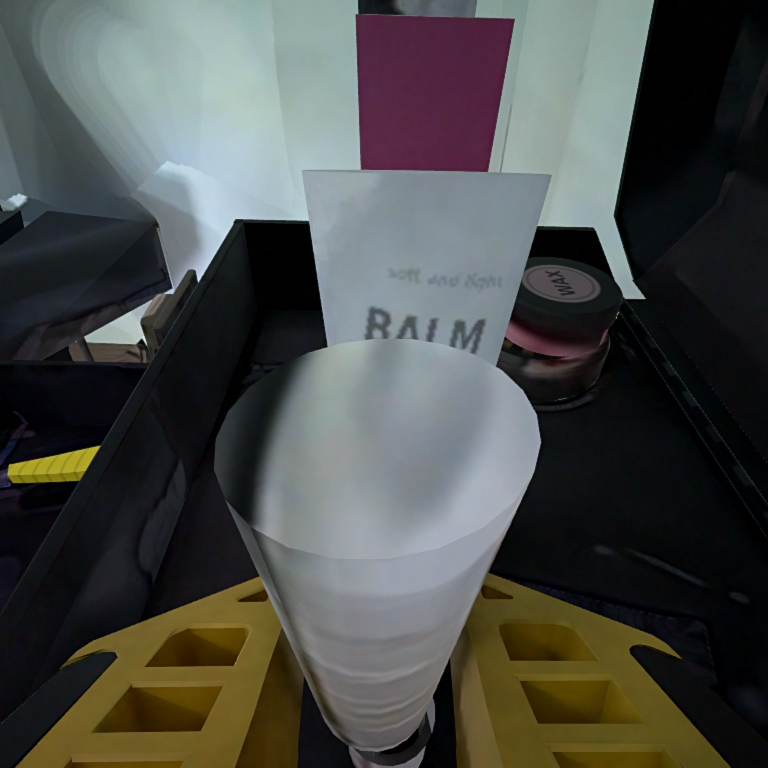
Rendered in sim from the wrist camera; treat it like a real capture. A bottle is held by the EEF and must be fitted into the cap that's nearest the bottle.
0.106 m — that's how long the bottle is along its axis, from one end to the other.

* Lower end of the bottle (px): [372, 713]
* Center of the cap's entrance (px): [388, 709]
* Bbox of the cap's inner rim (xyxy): [351, 669, 425, 753]
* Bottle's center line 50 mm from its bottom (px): [374, 636]
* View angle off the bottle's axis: 13.1°
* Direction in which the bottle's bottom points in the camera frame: [-0.02, 0.72, 0.69]
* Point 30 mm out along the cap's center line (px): [391, 660]
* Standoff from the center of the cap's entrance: 3.0 mm
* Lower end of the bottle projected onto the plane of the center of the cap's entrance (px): [372, 717]
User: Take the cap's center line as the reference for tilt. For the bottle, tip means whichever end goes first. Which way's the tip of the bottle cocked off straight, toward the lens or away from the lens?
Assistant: Away
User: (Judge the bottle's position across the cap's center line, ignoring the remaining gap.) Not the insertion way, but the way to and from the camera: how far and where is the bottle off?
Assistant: 1.9 mm too close to the camera
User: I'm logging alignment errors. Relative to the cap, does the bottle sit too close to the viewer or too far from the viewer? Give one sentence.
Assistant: It sits too close to the viewer.
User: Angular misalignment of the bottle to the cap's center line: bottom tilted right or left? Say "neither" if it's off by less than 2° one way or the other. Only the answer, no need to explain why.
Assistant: neither
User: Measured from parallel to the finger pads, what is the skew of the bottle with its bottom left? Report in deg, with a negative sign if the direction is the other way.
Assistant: 1.5
